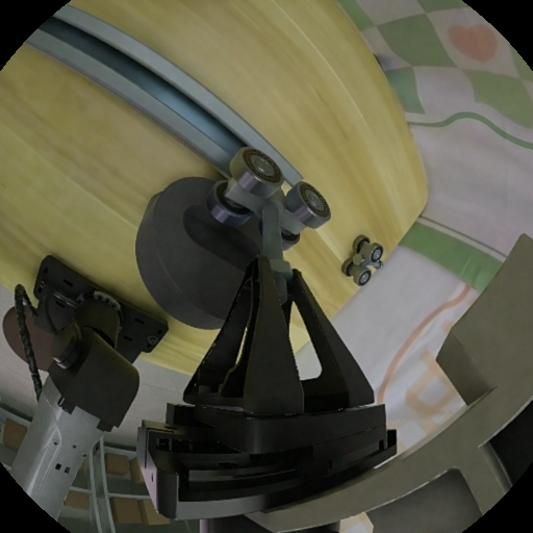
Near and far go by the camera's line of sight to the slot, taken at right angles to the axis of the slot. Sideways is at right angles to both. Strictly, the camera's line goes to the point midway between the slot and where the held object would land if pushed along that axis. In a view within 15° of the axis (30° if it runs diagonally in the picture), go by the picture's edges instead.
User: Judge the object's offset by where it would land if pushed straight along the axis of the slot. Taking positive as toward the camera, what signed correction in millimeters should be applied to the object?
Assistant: +15 mm
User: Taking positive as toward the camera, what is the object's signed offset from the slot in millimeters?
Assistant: -15 mm
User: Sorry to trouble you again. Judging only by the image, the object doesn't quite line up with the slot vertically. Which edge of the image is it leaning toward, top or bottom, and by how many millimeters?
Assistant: Top, 2 mm
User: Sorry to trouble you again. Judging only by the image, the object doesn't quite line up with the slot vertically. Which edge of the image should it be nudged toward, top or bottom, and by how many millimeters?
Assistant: Bottom, 2 mm
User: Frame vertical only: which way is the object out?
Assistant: Toward the top
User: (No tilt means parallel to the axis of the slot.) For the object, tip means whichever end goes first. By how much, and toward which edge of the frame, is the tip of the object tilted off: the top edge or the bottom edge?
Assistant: 8.3° toward the bottom edge
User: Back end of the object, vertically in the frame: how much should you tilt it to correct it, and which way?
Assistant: 8.3°, down
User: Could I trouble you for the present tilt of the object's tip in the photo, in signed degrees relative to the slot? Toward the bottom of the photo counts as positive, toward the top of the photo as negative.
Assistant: +8.3°
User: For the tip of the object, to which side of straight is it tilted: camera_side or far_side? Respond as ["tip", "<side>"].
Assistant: ["tip", "far_side"]
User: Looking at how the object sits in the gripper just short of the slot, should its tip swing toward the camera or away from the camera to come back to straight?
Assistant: Its tip should swing 7.4° toward the camera.
